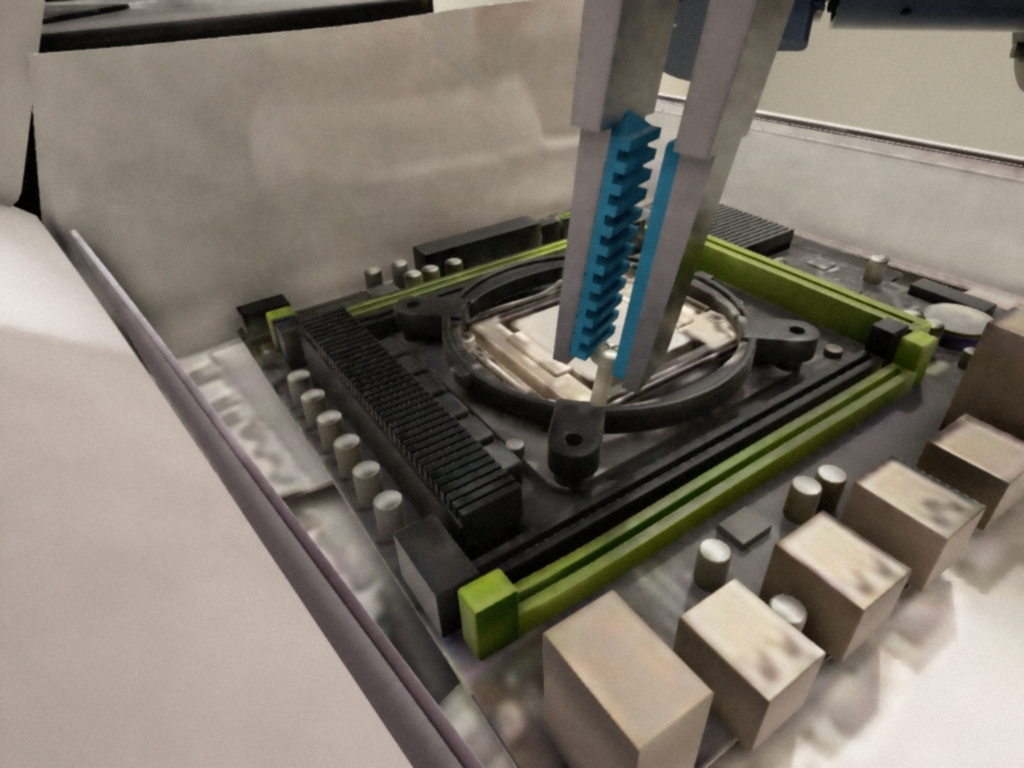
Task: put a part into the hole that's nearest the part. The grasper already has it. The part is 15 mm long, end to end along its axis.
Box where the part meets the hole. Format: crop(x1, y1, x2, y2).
crop(530, 340, 670, 480)
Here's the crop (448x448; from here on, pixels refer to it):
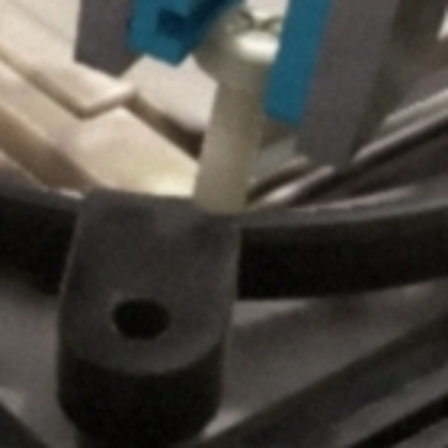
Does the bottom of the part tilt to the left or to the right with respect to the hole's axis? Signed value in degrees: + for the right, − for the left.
-8
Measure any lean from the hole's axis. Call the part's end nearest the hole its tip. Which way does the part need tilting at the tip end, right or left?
Right
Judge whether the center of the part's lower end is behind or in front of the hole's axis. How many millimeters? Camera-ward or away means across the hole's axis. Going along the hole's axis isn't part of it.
11.0 mm behind
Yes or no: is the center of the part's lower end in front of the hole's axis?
No
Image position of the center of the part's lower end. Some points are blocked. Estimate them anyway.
[216, 203]
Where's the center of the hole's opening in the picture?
[141, 317]
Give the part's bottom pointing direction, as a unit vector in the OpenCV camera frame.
[-0.12, 0.83, 0.55]
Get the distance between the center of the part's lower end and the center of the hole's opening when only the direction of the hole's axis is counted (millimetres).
1.9
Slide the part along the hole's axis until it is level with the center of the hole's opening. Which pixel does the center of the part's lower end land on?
[215, 224]
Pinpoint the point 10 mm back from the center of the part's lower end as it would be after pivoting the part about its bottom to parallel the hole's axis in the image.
[223, 90]
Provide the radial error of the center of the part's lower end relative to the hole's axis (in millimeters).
12.1
